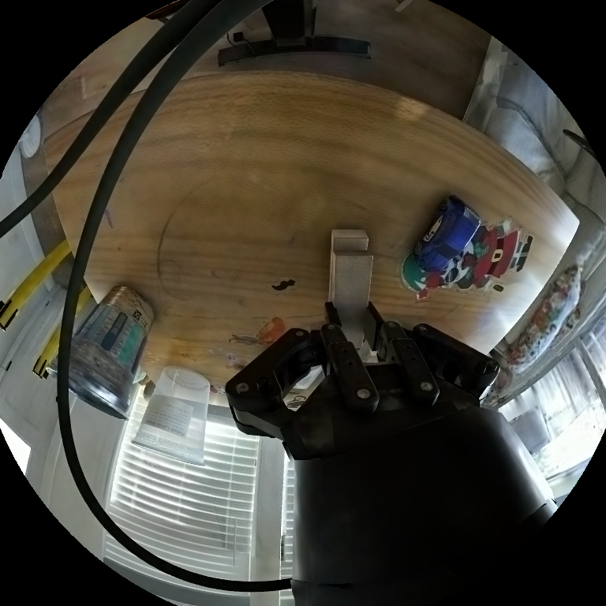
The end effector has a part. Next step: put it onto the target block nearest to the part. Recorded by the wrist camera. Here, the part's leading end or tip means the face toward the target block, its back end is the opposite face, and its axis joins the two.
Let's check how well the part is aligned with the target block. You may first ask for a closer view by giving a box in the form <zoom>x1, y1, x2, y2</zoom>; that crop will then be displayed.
<zoom>280, 210, 450, 380</zoom>
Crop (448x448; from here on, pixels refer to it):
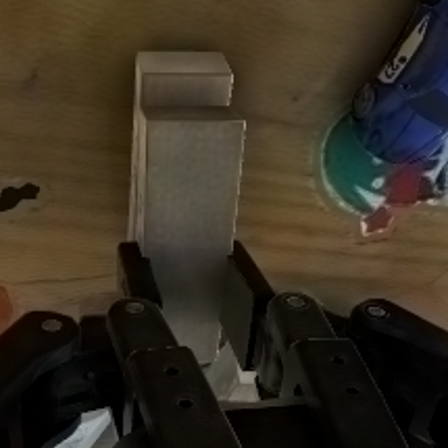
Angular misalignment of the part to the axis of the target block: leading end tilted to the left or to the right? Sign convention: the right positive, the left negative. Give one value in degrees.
-5
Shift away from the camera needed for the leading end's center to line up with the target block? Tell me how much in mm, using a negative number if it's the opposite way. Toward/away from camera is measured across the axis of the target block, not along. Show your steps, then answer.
Leading end at (178, 231), target block at (176, 186)
Gap along the axis ≈ 12.9 mm
Pushed straight on, it lands at (172, 203)
Its miss has a component of 15.0 px further from the camera
Scale that way ≈ 2.54 px/mm
Offset = 15.0 / 2.54 = 5.9 mm
Answer: -5.9
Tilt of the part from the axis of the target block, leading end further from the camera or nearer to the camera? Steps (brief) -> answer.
If it were straight, the part would be seen about 44° from end-on
It's seen about 30° from end-on
Its back end leans 44 - 30 = 14° nearer to the camera, so its leading end points further from the camera
Answer: Further
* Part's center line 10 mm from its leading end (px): (184, 248)
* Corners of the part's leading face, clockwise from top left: (139, 104), (230, 105), (207, 334), (131, 337)
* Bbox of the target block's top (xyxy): [128, 72, 235, 275]
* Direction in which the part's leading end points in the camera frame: [-0.01, -0.48, 0.88]
